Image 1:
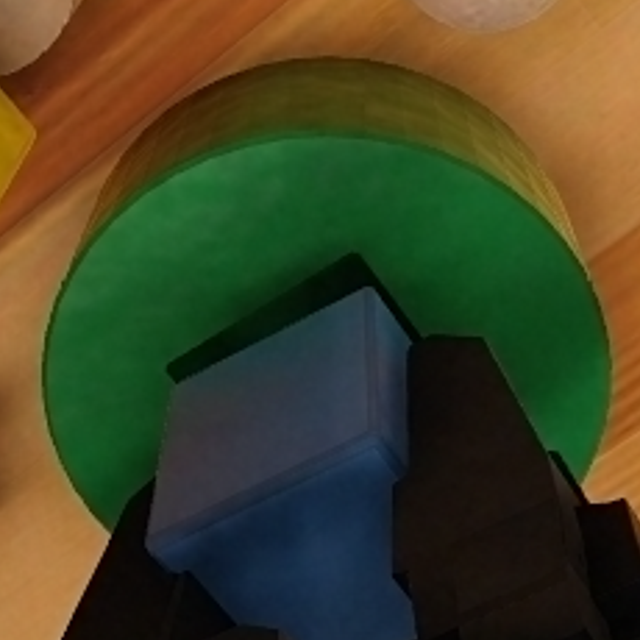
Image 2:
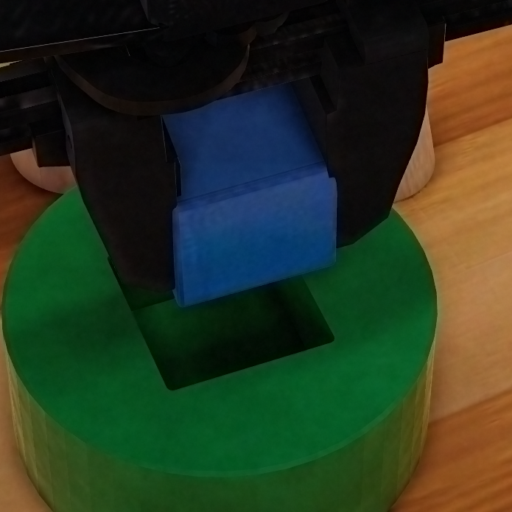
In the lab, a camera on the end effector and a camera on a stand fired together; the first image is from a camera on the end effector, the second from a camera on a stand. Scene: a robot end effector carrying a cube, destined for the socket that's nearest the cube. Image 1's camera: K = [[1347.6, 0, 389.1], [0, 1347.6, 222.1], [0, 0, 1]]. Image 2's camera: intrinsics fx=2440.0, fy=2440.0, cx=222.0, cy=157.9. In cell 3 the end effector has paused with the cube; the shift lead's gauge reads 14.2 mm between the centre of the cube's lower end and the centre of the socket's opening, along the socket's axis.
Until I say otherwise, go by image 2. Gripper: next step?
Swing the cube's rear end 5° further from the camera, pivoting on its leading end. Twist it 3° anticlockwise, as seen from its rear end. Shift the cube 2 mm to the left and 5 mm nearer to the camera. Then guide it straight in.
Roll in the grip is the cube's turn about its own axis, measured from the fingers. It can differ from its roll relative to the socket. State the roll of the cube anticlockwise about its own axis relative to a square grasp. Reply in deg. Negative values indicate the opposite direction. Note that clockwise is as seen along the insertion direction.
1
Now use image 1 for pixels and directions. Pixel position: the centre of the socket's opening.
(328, 398)
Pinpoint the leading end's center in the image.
(334, 419)
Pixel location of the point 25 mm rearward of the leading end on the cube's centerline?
(334, 562)
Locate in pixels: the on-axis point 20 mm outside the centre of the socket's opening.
(327, 485)
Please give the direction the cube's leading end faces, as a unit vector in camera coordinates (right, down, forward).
[-0.04, -0.50, 0.87]
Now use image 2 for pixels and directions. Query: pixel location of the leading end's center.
(230, 221)
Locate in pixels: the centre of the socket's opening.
(219, 297)
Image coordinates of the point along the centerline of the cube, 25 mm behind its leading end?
(227, 132)
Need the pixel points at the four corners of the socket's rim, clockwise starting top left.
(105, 255), (266, 209), (336, 340), (168, 391)
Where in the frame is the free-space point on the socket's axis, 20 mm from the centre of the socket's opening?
(218, 222)
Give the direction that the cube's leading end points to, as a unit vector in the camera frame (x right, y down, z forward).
[0.03, 0.62, 0.78]
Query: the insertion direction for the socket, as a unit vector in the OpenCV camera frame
[0.01, 0.69, 0.72]
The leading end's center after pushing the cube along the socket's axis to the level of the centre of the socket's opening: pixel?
(231, 274)
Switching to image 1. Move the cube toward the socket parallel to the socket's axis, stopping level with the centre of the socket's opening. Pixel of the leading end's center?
(335, 361)
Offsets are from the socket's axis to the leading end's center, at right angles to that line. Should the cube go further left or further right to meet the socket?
left
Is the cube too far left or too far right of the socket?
right
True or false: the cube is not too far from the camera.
True
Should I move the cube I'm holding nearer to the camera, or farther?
I should move it farther.
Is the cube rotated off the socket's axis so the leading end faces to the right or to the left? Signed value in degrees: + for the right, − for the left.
0
